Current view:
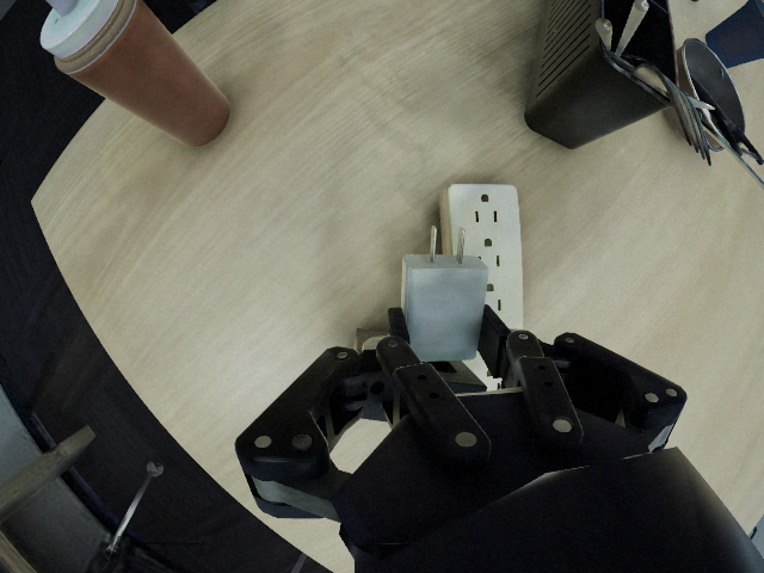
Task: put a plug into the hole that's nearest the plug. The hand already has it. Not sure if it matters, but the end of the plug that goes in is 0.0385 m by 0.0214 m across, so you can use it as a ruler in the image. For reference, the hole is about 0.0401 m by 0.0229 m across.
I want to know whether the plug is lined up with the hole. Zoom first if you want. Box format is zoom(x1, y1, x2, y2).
zoom(300, 150, 560, 410)
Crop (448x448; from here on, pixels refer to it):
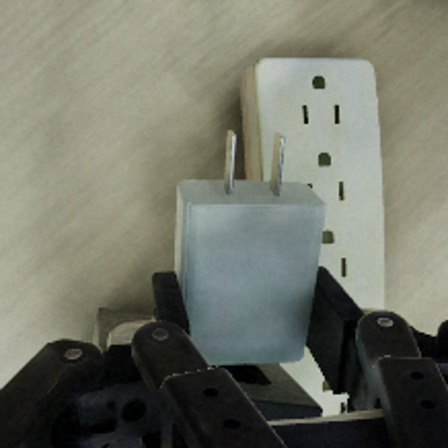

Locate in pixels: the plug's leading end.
[236, 346]

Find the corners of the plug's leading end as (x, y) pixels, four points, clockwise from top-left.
[169, 328], [288, 326], [307, 363], [177, 368]

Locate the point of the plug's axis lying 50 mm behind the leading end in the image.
[253, 184]

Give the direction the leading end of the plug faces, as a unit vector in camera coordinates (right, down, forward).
[-0.02, 0.92, 0.38]

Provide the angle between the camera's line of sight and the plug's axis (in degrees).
57°

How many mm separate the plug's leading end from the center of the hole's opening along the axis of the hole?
8.7 mm

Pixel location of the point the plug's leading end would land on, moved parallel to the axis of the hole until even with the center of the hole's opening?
[230, 373]

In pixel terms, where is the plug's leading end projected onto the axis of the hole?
[209, 339]

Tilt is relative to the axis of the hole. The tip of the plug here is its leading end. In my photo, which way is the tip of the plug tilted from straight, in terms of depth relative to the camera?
Away from the camera

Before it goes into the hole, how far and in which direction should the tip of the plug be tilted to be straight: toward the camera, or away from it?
20° toward the camera

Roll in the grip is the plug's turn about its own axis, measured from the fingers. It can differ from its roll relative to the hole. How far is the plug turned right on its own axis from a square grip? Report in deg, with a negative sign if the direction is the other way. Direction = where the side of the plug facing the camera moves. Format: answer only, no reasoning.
1

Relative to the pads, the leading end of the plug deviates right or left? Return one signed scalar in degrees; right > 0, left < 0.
-3

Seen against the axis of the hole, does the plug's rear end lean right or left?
Left

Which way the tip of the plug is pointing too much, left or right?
It points too much to the right.

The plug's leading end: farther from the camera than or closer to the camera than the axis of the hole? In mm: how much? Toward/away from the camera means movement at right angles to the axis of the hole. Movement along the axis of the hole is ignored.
Unclear from this view: probably between 5.0 mm closer and 6.0 mm farther. A closer look or another angle would help.

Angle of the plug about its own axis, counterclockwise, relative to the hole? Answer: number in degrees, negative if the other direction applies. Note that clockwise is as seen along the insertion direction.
1

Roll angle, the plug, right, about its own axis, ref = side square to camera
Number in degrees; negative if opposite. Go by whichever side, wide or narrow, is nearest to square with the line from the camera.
15
